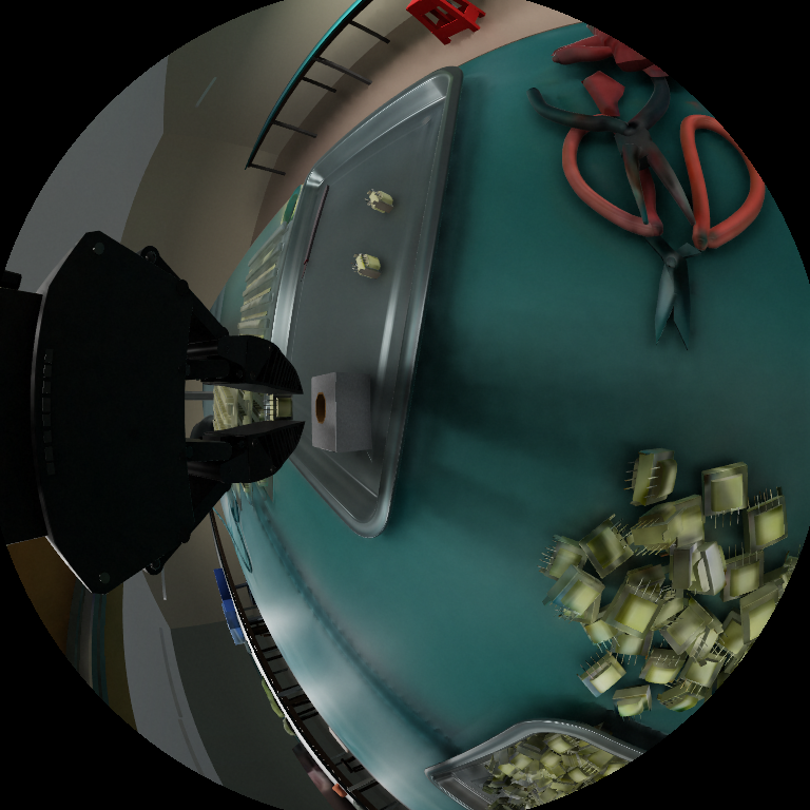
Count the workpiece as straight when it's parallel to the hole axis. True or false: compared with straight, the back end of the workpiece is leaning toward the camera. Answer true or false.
true
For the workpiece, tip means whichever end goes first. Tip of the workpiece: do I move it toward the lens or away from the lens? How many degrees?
Toward the lens, 6°
